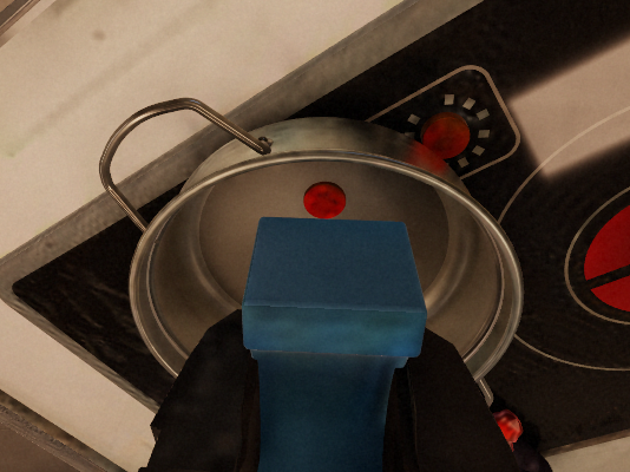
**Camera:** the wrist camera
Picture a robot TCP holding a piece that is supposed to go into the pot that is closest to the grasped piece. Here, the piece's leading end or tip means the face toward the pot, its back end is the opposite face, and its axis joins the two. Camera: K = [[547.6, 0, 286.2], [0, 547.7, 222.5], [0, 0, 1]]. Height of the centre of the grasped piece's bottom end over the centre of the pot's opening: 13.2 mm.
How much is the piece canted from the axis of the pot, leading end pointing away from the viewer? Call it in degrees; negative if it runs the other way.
6

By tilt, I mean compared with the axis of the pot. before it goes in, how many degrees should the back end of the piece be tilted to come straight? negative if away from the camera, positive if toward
-6°

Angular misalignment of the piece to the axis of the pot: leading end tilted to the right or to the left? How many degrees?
0°

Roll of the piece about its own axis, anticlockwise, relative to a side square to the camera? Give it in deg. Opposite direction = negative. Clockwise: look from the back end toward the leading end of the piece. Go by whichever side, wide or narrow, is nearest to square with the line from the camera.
-3

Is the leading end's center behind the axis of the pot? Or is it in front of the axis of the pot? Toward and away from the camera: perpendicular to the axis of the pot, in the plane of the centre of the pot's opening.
In front

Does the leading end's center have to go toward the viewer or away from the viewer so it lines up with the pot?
Away
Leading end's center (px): (325, 333)
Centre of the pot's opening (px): (321, 320)
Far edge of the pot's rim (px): (320, 426)
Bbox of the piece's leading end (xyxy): [259, 213, 406, 427]
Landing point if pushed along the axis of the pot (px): (325, 292)
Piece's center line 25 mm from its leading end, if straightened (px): (324, 433)
